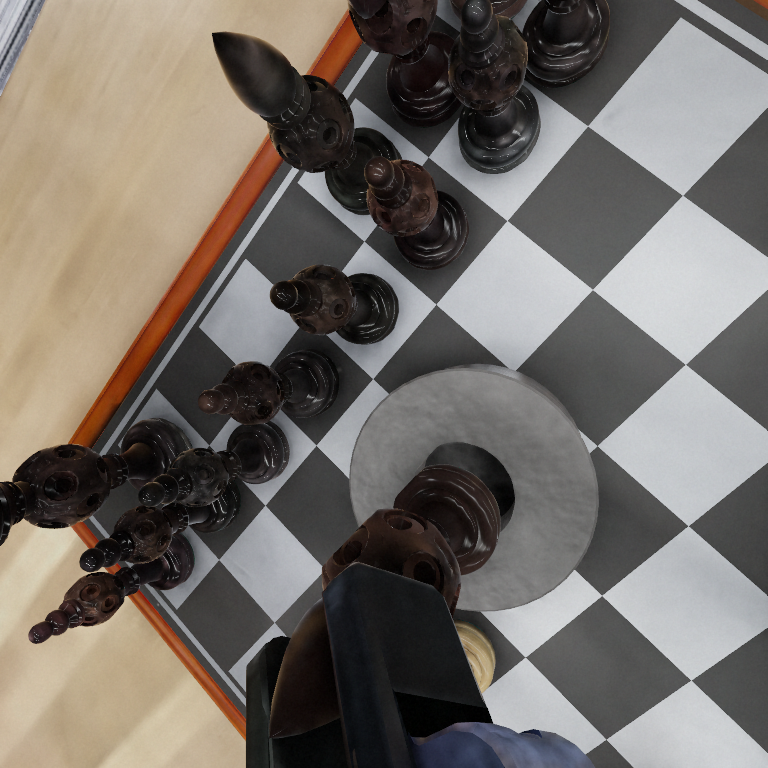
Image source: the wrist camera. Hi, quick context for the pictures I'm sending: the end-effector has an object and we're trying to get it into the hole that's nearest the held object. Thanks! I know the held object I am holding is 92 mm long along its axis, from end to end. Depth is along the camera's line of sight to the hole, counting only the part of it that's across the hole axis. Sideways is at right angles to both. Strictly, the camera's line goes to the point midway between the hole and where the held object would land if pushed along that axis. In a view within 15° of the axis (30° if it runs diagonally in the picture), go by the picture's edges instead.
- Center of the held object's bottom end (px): [450, 514]
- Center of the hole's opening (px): [463, 492]
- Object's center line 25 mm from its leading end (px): [426, 544]
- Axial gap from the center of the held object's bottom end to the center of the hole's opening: 9.2 mm
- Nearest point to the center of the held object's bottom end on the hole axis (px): [458, 501]

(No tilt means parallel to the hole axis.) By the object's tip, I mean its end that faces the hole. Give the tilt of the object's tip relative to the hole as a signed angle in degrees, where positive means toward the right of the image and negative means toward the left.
+4°

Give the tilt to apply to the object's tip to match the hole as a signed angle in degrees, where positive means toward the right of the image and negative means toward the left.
-4°

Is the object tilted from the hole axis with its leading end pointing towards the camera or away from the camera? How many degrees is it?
1 degree away

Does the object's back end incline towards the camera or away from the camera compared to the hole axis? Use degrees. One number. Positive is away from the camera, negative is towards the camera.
-1

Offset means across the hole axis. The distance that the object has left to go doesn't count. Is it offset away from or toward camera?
Away

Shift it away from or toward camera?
Toward
